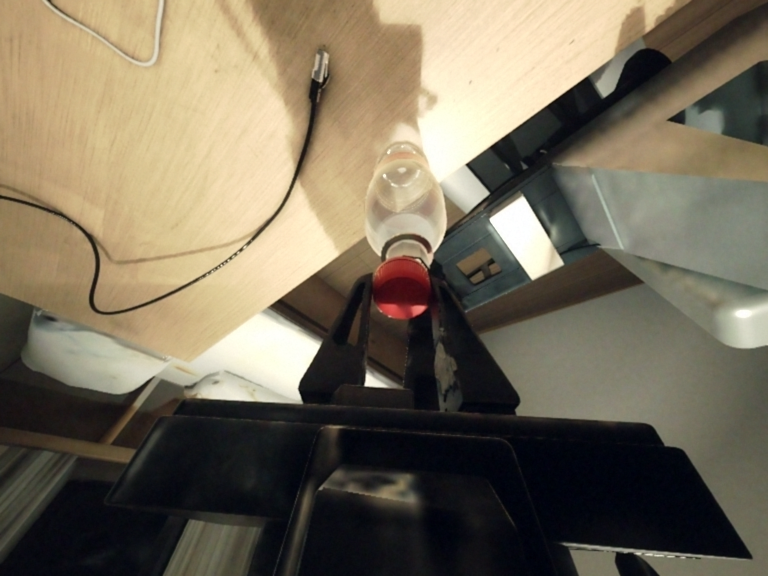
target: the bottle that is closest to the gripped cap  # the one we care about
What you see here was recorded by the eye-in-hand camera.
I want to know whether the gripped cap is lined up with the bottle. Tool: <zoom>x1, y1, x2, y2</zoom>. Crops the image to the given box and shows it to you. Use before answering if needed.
<zoom>350, 220, 470, 340</zoom>
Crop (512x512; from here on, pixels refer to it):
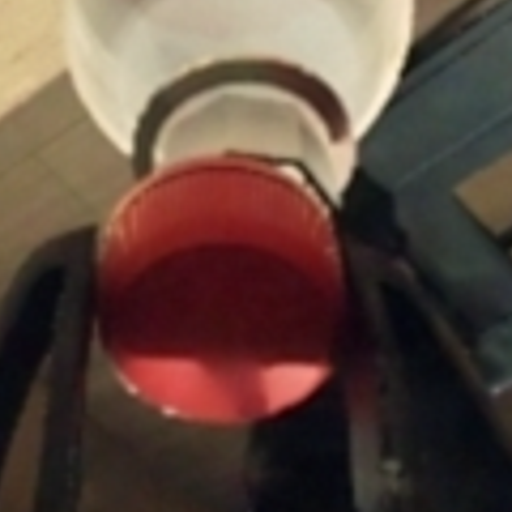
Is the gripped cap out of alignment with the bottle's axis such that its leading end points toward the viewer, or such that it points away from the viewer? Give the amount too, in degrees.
10° away
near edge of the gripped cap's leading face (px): [213, 154]
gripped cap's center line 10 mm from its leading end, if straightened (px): [220, 313]
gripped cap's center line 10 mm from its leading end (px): [220, 302]
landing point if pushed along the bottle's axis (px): [218, 228]
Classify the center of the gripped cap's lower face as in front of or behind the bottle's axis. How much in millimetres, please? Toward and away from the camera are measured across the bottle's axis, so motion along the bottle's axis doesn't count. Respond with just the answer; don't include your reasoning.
0.4 mm behind
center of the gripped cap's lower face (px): [218, 260]
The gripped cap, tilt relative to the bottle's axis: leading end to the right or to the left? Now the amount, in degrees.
0°
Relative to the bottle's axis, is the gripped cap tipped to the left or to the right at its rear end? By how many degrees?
0°
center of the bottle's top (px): [245, 225]
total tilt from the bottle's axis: 10°
